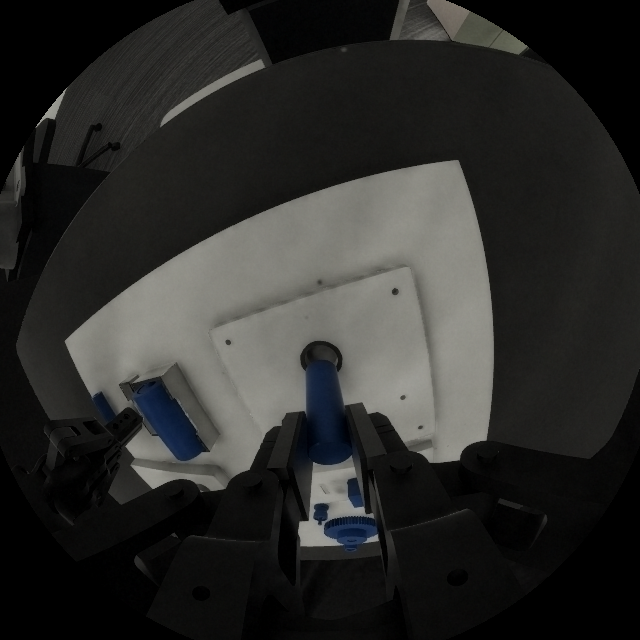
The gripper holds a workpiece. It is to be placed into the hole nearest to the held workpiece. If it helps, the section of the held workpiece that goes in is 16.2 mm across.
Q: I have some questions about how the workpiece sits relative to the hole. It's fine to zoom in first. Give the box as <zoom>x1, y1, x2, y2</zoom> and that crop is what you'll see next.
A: <zoom>190, 280, 380, 470</zoom>
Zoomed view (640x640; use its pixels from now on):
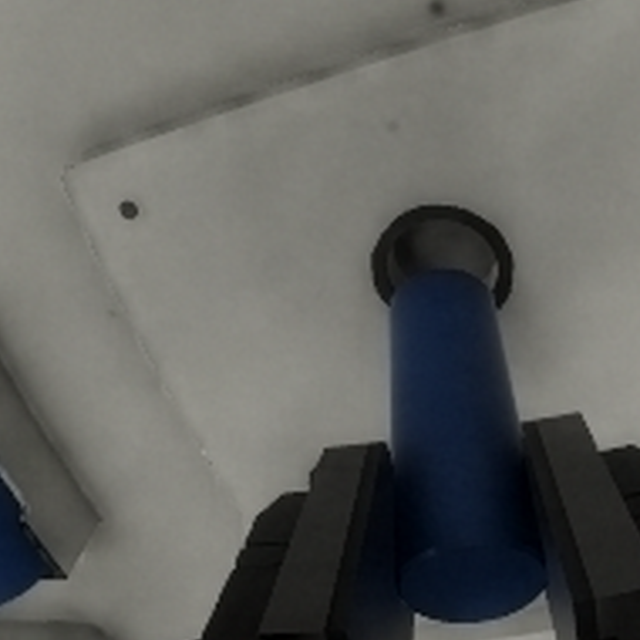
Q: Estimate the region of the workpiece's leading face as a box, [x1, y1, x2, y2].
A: [388, 266, 495, 351]
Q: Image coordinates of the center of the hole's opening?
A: (441, 270)
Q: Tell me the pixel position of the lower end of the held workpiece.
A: (441, 310)
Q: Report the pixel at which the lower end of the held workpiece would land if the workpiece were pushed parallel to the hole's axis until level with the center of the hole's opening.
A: (443, 296)
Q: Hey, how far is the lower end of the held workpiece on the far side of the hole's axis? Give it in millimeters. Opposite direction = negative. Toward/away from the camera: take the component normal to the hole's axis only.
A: 4.5
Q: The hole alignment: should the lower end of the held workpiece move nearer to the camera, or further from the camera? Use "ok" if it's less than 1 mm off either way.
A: Nearer
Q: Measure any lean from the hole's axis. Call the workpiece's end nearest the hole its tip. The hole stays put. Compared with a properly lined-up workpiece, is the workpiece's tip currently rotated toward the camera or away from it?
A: The tip is rotated 5° toward the camera.
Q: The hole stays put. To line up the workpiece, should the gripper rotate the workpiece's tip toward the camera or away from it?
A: Rotate the tip 5° away from the camera.
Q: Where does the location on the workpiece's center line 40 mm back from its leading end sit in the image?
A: (466, 519)
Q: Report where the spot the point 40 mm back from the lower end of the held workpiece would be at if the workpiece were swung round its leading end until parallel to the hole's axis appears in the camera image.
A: (415, 494)
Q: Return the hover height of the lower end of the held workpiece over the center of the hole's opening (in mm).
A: 4.3 mm
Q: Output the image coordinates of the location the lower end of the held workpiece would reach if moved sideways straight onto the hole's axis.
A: (439, 284)
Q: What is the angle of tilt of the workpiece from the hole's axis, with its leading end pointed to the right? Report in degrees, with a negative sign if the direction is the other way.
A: -9
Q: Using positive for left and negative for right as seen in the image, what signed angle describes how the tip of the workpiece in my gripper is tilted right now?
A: 9°
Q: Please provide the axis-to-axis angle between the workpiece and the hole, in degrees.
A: 10 degrees
